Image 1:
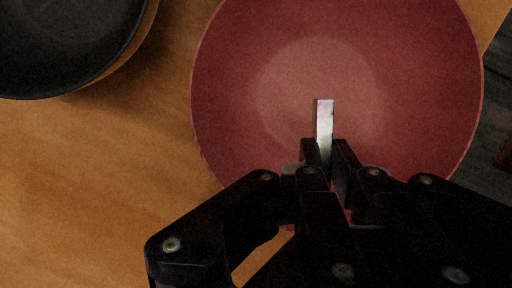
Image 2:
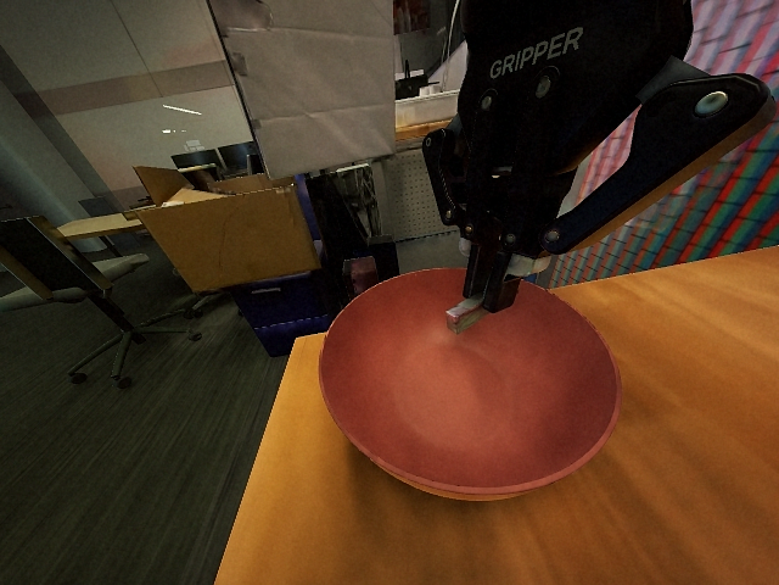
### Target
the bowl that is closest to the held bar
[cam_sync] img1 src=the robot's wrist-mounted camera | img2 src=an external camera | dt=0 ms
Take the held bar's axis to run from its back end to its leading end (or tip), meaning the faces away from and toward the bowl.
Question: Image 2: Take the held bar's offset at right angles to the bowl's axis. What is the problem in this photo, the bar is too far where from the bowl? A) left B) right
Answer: B
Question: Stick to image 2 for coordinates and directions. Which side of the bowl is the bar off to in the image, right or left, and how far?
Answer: Right, 23.2 mm
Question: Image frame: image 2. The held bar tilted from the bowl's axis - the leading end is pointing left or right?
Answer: right
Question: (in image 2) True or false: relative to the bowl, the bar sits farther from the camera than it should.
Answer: True
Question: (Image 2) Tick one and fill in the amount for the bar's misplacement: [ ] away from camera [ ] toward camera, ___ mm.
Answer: Away from camera, 13.6 mm
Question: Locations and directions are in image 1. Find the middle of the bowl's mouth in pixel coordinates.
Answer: (332, 103)
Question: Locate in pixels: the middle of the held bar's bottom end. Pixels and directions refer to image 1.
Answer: (318, 149)
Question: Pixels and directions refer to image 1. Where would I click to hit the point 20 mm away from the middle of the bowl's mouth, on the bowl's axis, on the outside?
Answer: (341, 106)
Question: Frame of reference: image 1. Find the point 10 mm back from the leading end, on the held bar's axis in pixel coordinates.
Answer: (322, 151)
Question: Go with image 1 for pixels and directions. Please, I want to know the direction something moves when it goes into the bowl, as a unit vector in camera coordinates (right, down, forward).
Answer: [0.04, -0.20, 0.98]
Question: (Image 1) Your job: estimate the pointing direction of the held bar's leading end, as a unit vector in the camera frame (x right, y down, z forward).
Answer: [0.00, -0.14, 0.99]
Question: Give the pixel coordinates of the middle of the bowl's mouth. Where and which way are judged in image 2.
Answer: (446, 328)
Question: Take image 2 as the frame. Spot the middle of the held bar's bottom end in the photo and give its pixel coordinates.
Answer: (484, 310)
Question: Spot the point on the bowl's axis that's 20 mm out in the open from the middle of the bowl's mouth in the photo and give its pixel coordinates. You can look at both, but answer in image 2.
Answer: (446, 304)
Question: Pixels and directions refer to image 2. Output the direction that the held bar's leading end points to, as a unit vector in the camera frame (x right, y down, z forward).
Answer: [0.22, 0.82, 0.53]
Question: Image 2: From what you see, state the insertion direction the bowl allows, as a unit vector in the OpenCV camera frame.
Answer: [0.15, 0.83, 0.54]
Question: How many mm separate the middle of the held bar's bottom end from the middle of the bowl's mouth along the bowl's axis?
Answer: 6.9 mm
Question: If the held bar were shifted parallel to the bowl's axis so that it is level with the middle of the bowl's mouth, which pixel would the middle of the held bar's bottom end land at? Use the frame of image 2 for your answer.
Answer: (483, 318)
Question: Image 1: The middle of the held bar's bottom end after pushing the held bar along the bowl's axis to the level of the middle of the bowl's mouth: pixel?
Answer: (317, 146)
